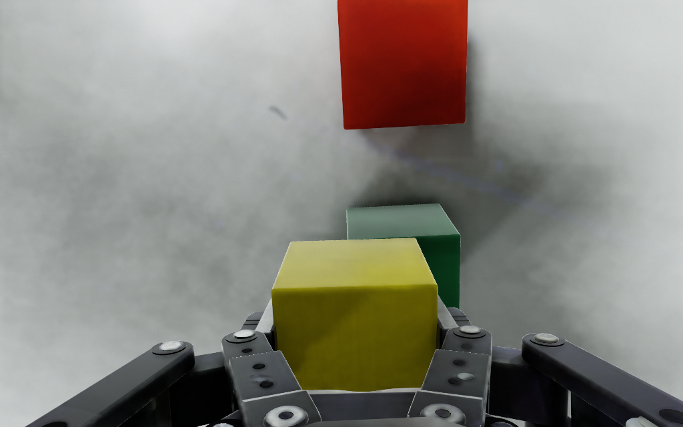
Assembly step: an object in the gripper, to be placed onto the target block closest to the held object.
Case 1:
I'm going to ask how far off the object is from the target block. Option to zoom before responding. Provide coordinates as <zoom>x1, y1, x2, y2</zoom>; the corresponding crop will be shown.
<zoom>140, 77, 490, 427</zoom>
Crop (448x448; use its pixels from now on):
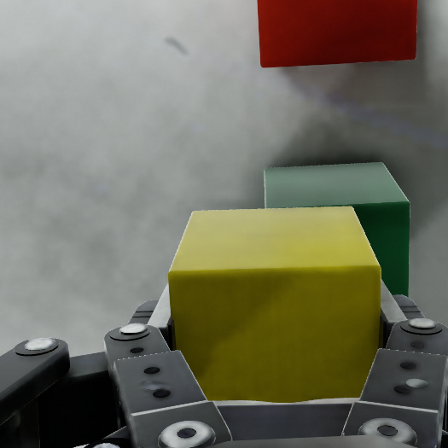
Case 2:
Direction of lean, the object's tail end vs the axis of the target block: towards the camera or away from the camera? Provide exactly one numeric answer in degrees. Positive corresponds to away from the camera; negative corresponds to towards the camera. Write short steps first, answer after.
Leading end at [274, 282]
30 mm back along its center line: [275, 328]
If it were straight, that would be at [277, 334]
The difference has a component of 6.6 px towards the camera
At about 3.28 px/mm, that's 6.6 / 3.28 = 2.0 mm
Its tail end leans asin(2.0 / 30) = 4° that way, so its leading end points away from the camera
Final answer: -4
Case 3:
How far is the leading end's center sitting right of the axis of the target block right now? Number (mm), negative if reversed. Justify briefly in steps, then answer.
Leading end at [274, 282], target block at [339, 271]
Gap along the axis ≈ 21.1 mm
Pushed straight on, it lands at [272, 254]
Its miss has a component of 62.3 px left
Scale that way ≈ 2.88 px/mm
Offset = 62.3 / 2.88 = 21.6 mm
Final answer: -21.6
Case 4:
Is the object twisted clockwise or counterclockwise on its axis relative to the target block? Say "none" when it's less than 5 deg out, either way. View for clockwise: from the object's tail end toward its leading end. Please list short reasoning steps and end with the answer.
Across its leading end, its midline runs from [196, 284] to [353, 280]
Matched to the target block, that would run from [196, 286] to [353, 279]
So it's rolled about 1° clockwise
Final answer: none
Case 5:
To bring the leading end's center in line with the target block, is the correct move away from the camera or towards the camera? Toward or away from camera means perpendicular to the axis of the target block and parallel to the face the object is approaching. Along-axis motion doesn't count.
Away
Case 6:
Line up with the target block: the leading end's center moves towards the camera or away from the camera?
Away
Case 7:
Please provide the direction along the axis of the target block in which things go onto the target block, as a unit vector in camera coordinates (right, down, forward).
[0.00, -0.30, 0.95]
